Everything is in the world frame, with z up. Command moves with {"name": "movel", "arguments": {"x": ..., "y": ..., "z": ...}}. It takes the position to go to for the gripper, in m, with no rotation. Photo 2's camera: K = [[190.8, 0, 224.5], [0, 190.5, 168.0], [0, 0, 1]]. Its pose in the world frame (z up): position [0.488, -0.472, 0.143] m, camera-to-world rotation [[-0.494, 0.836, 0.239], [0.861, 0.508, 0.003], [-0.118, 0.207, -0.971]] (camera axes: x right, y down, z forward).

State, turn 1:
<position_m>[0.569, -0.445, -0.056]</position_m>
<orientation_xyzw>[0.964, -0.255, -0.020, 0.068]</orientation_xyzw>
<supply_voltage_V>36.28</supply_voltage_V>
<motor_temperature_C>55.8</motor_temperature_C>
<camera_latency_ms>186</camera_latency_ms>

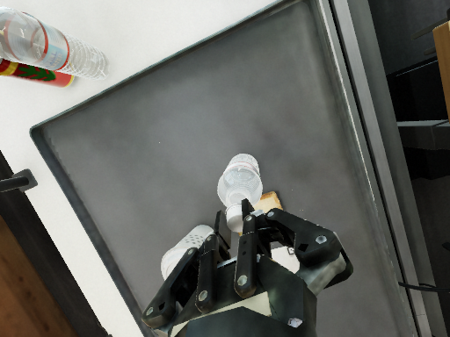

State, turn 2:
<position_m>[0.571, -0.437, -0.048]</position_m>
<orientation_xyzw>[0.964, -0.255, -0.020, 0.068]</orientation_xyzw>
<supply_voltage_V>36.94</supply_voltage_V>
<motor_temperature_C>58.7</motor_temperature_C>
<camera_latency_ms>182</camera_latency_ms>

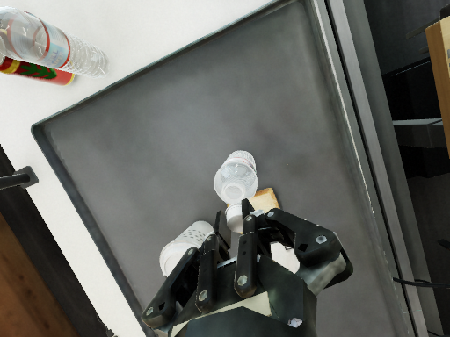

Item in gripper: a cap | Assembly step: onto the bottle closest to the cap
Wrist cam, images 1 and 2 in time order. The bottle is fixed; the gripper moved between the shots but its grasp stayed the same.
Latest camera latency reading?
182 ms
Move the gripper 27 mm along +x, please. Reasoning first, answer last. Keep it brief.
Now at [0.571, -0.437, -0.048]
Move by [0.027, 0.000, 0.000]
x: 0.571 + 0.027 = 0.598
y: -0.437 + 0.000 = -0.437
z: -0.048 + 0.000 = -0.048
So: {"name": "movel", "arguments": {"x": 0.598, "y": -0.437, "z": -0.048}}
